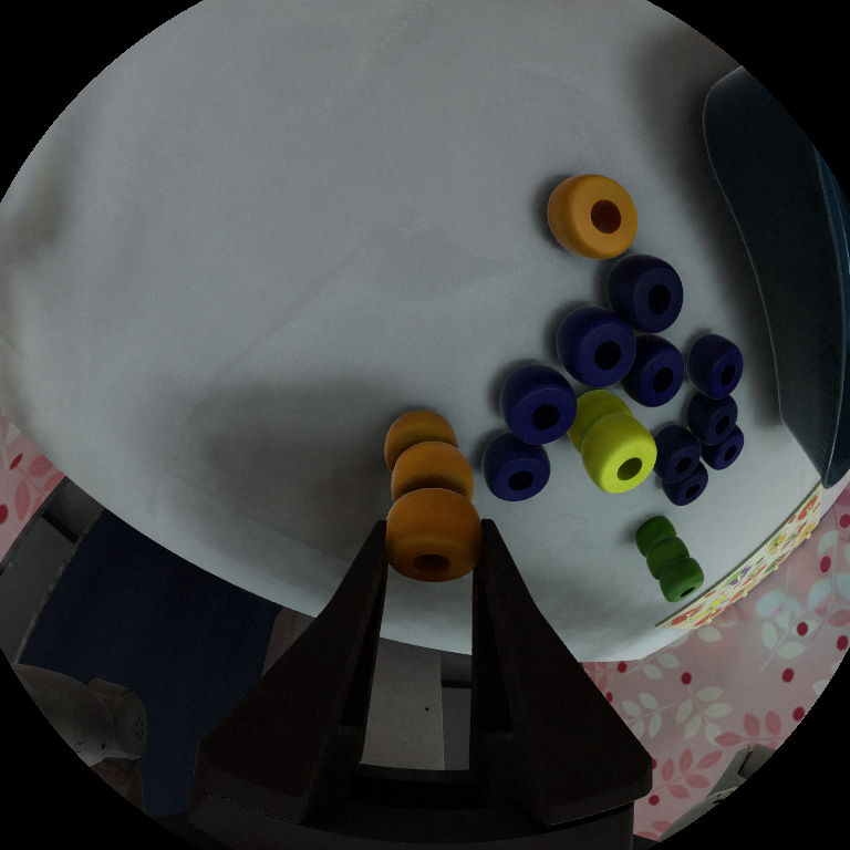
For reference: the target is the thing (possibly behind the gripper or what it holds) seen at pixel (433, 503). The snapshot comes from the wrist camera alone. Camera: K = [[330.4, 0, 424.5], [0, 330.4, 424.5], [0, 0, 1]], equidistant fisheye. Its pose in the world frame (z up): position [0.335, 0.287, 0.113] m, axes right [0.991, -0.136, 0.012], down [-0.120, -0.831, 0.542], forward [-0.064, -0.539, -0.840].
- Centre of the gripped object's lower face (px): [434, 512]
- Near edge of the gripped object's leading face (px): [432, 484]
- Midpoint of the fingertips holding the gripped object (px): [433, 530]
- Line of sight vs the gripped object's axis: 52 degrees
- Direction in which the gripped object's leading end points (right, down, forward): [0.06, -0.59, 0.80]
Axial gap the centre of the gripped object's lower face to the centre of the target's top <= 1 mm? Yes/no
No
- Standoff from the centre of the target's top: 6.3 mm
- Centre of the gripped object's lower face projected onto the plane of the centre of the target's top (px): [433, 498]
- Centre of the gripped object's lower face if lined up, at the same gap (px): [434, 517]
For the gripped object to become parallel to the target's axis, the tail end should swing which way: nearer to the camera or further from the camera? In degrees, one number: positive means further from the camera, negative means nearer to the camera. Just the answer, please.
-3
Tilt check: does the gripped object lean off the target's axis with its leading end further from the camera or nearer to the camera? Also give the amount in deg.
3 degrees nearer
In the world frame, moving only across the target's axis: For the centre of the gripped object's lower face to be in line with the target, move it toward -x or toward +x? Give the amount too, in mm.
0.3 mm -x
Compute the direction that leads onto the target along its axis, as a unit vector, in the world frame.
[0.00, 0.00, -1.00]
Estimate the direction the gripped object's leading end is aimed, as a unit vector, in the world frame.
[0.08, 0.05, -1.00]
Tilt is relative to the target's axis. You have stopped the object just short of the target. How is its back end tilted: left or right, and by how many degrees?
Left, 4°
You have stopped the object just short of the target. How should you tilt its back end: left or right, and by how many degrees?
Right, 4°
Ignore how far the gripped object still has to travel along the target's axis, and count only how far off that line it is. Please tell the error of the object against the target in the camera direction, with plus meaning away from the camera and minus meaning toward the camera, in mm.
-2.2 mm
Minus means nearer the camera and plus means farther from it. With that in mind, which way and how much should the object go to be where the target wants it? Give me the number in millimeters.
+2.2 mm
